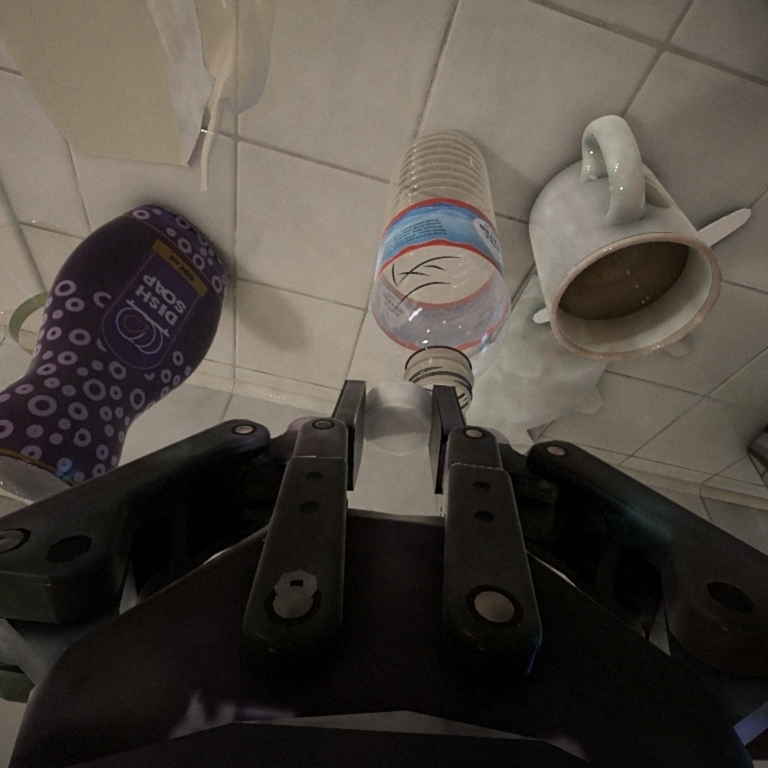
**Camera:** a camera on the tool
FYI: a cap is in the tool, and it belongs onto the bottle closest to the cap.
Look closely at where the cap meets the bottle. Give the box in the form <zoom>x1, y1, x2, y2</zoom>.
<zoom>300, 280, 560, 540</zoom>
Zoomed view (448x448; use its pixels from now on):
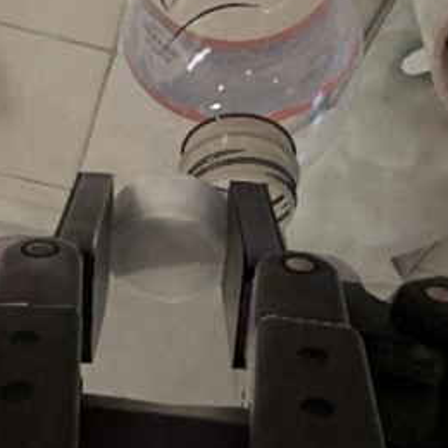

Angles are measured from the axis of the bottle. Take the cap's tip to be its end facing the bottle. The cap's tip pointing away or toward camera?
away

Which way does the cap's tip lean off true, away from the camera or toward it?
Away

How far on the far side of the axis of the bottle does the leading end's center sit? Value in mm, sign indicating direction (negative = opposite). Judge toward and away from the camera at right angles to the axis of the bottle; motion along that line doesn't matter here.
-2.9

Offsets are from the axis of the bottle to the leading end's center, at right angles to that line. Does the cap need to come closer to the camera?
No.

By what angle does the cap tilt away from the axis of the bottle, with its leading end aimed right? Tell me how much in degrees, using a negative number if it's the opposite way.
0

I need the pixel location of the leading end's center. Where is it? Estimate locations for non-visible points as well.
(171, 218)

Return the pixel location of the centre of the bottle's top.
(237, 212)

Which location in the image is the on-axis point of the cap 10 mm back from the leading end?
(169, 253)

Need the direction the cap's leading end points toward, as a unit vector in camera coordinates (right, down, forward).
[0.08, -0.65, 0.76]

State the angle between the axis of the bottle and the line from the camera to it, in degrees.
50

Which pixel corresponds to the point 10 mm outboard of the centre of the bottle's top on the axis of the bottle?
(237, 249)

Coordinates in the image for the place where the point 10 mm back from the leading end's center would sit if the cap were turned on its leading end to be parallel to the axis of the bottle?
(168, 257)

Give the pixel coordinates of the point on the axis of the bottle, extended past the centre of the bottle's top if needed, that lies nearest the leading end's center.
(237, 230)
